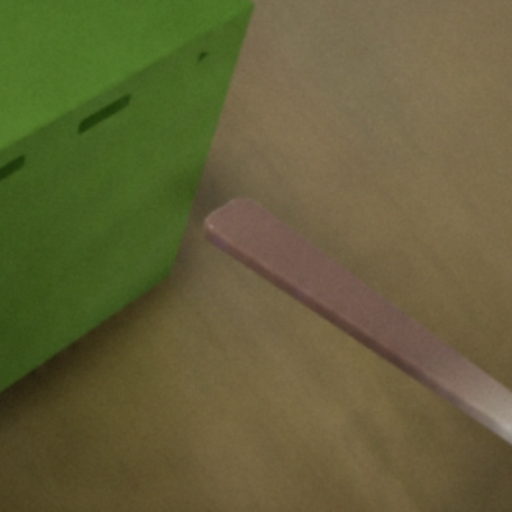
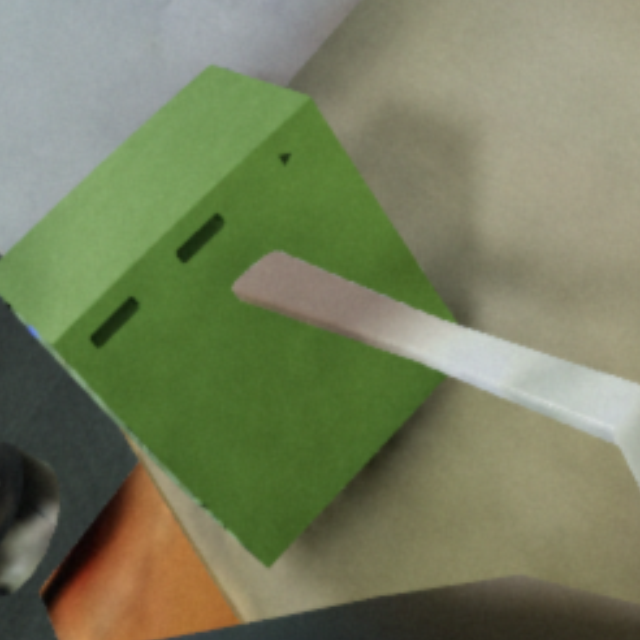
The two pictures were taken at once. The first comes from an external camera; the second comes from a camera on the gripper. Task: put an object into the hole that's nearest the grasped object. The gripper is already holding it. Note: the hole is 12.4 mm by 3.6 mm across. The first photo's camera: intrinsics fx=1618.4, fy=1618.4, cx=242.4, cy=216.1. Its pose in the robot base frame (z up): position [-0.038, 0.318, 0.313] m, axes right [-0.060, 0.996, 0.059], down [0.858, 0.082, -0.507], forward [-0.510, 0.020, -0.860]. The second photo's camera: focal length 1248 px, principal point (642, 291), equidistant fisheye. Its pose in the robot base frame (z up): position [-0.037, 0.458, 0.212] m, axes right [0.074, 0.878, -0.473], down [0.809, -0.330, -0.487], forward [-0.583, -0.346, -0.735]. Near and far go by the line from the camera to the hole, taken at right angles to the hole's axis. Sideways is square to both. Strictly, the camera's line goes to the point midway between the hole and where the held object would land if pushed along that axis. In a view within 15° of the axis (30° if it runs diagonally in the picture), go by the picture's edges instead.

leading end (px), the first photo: (219, 212)
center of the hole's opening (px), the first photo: (104, 113)
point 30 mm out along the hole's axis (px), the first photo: (228, 223)
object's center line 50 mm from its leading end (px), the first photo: (465, 385)
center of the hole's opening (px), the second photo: (200, 238)
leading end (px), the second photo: (253, 273)
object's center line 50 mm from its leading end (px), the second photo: (396, 327)
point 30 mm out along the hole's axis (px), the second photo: (271, 279)
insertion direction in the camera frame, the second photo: [-0.71, -0.28, 0.64]
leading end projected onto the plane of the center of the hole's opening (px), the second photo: (186, 234)
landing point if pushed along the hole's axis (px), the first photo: (99, 106)
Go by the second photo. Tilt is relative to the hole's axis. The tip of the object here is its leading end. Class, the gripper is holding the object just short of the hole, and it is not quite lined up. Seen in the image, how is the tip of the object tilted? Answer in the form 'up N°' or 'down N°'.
down 4°
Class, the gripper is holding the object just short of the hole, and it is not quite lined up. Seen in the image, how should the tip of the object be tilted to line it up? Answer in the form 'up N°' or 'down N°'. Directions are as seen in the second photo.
up 4°
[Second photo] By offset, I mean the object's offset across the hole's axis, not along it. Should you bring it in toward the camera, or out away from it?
Out away from it
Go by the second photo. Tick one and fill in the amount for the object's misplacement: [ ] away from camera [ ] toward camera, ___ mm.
Toward camera, 3.3 mm
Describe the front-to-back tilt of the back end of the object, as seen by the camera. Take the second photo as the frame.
Leaning toward the camera
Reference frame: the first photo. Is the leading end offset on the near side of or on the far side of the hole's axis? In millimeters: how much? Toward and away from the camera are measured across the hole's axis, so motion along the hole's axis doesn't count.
near side, 3.3 mm
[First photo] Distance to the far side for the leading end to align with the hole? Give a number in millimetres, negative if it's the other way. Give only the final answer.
+3.3
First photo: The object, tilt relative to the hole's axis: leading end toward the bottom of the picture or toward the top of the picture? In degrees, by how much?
down, 6°
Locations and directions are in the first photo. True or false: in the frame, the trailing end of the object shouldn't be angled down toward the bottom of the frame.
False
